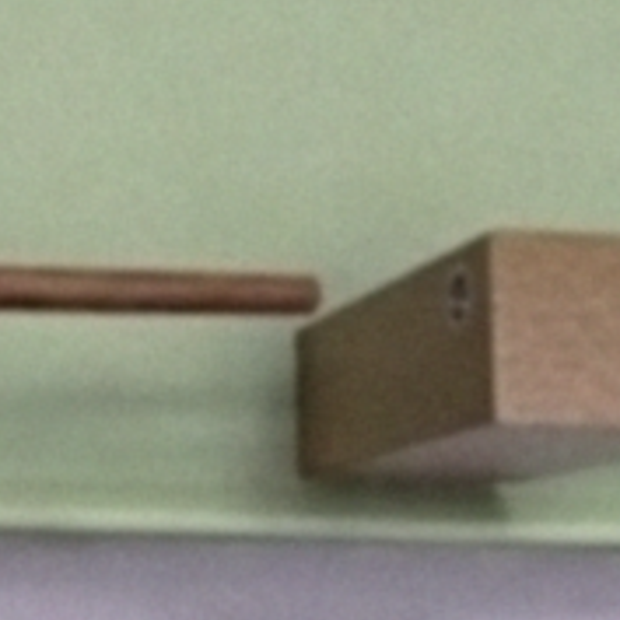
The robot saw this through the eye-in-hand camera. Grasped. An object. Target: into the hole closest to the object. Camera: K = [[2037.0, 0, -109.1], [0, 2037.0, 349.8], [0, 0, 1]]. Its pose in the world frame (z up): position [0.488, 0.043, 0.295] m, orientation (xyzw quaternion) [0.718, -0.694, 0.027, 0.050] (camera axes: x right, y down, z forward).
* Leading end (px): (314, 295)
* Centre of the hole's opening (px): (458, 297)
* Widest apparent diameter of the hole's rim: 52 px
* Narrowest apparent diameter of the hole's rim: 20 px
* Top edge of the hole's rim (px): (459, 271)
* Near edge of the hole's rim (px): (468, 297)
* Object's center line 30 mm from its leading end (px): (84, 290)
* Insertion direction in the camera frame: [0.99, 0.03, 0.11]
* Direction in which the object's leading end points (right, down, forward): [0.95, 0.01, 0.30]
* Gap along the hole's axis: 14.7 mm
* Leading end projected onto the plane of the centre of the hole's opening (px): (431, 299)
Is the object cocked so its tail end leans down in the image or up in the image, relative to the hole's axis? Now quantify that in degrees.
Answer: Down, 1 deg
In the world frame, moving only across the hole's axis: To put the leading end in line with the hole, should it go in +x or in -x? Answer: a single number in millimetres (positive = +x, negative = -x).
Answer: 0.3
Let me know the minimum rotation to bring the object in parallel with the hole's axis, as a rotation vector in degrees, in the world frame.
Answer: [-11, 0, -1]
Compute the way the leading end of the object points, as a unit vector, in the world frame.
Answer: [0.01, -0.98, -0.20]
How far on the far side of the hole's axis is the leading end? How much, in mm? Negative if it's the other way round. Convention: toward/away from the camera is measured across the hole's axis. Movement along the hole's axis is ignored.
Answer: 8.2
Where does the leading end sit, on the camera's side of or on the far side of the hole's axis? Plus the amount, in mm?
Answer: Far side, 8.2 mm
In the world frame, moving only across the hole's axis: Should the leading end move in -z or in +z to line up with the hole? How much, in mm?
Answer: +z, 8.2 mm
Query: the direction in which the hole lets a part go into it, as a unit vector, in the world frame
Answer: [0.00, -1.00, 0.00]
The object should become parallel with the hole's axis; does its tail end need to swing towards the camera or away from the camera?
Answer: Away
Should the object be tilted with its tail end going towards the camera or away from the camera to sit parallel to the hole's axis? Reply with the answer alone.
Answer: Away
